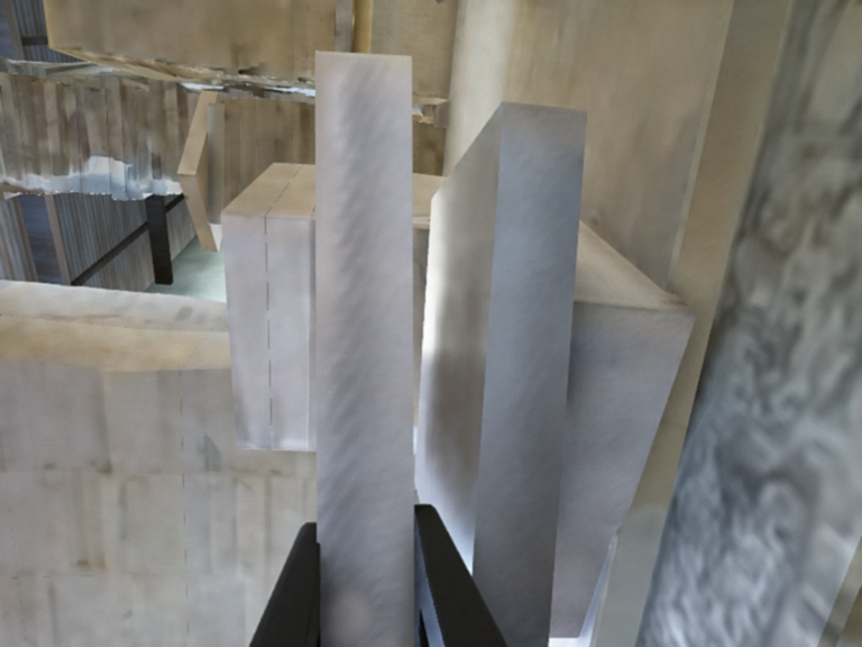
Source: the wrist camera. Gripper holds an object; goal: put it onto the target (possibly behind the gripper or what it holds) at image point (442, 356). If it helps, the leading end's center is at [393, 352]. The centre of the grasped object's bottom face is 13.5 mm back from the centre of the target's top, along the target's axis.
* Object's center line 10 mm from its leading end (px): [351, 352]
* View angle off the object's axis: 86°
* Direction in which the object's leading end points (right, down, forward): [0.99, 0.00, 0.13]
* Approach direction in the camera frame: [0.99, 0.06, 0.12]
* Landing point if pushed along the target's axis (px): [447, 355]
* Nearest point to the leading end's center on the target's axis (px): [391, 353]
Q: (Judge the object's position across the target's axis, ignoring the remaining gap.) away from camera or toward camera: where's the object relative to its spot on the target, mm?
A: toward camera, 8.7 mm
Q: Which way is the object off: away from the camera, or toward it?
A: toward
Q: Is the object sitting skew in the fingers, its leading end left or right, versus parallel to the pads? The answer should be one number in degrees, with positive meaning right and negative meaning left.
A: 90
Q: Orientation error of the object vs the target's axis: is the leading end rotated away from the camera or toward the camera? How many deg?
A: 0°
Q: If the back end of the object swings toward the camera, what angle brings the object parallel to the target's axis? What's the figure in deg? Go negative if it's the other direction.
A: 0
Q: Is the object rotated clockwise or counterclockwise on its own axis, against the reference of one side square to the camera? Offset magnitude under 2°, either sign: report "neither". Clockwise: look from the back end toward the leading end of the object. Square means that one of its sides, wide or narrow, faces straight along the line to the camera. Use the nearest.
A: Clockwise
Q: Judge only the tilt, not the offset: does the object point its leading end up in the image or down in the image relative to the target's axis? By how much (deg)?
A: Up, 4°
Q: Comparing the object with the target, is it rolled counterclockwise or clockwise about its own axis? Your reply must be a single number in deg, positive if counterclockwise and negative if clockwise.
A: 2
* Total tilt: 4°
